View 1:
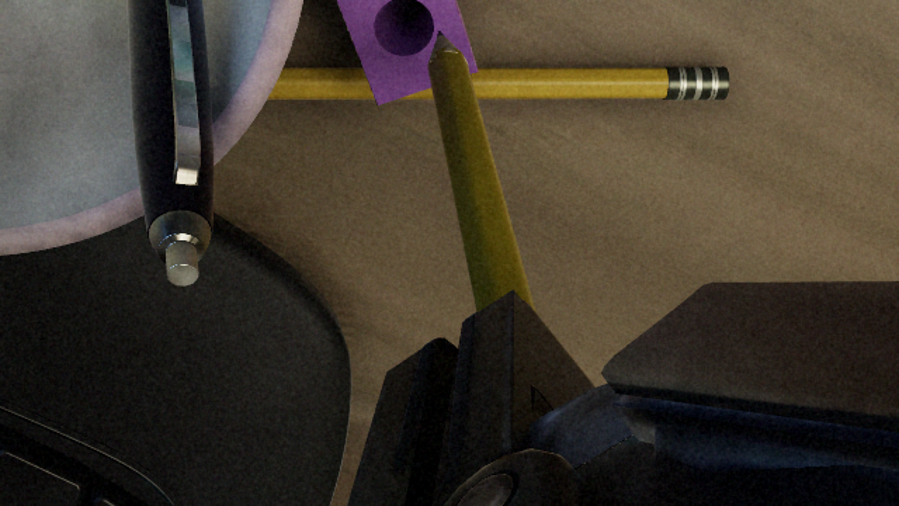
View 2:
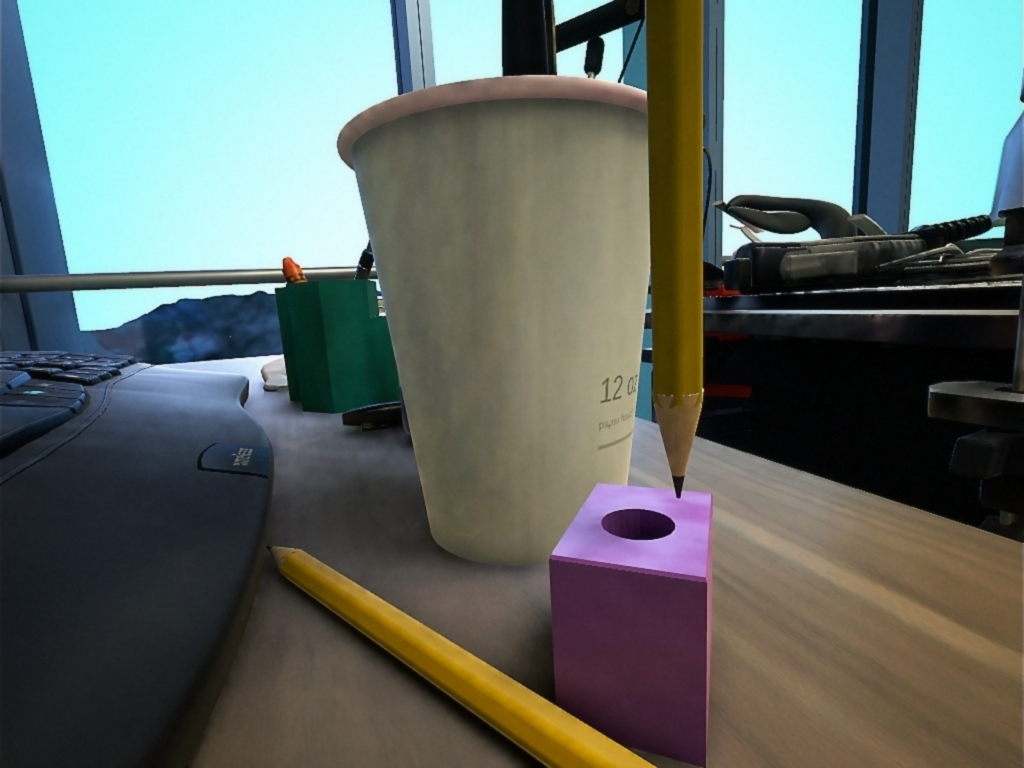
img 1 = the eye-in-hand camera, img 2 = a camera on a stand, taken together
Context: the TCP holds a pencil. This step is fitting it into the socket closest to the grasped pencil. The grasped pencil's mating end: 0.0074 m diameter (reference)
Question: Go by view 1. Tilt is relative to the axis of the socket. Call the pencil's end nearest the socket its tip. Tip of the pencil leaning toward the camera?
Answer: Yes

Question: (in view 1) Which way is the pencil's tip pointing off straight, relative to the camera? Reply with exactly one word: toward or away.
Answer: toward

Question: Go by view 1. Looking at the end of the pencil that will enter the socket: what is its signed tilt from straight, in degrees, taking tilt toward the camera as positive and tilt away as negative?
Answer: 4°

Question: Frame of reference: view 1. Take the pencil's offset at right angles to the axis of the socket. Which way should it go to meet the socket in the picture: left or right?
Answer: Left
